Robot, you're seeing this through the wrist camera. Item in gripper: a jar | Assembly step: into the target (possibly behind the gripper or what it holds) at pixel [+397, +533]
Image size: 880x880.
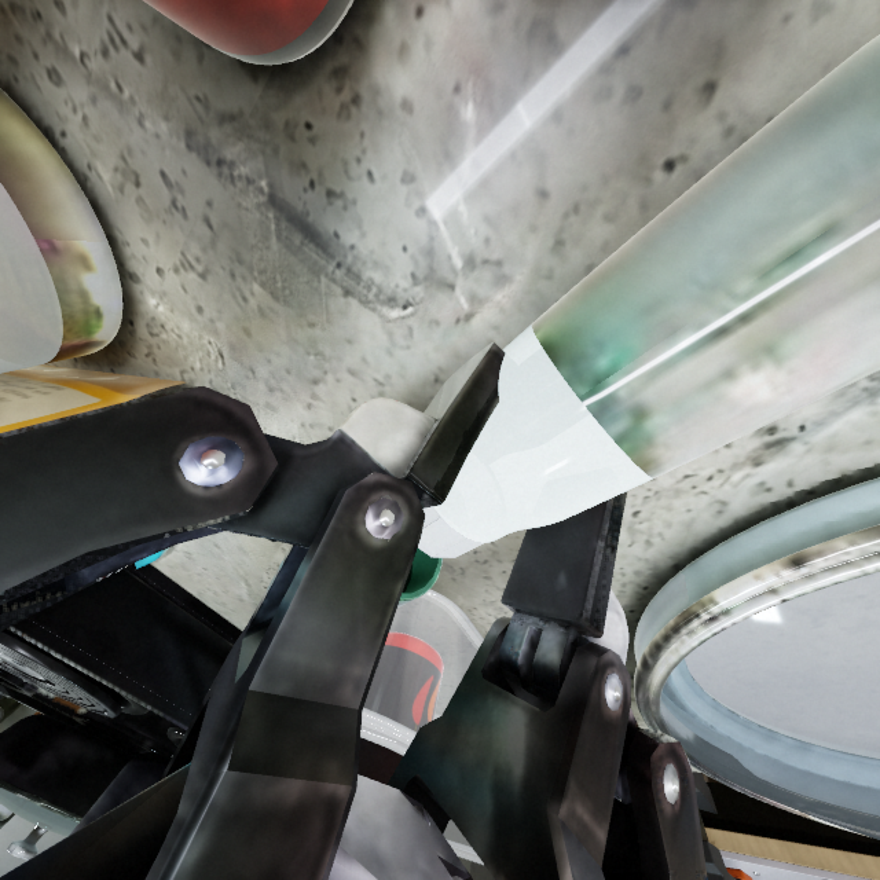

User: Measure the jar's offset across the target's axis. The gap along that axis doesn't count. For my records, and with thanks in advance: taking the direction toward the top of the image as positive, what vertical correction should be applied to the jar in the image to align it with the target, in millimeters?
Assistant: -1.9 mm
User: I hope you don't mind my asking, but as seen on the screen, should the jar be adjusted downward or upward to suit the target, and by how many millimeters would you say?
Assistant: Downward, 1.9 mm
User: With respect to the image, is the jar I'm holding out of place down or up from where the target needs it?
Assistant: up
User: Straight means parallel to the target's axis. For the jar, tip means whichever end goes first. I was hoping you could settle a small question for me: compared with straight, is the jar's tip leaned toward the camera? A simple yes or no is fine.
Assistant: No
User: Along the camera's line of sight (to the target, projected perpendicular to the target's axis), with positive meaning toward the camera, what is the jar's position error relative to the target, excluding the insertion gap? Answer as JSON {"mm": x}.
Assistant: {"mm": -3.7}
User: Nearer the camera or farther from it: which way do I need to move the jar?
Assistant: Nearer the camera.
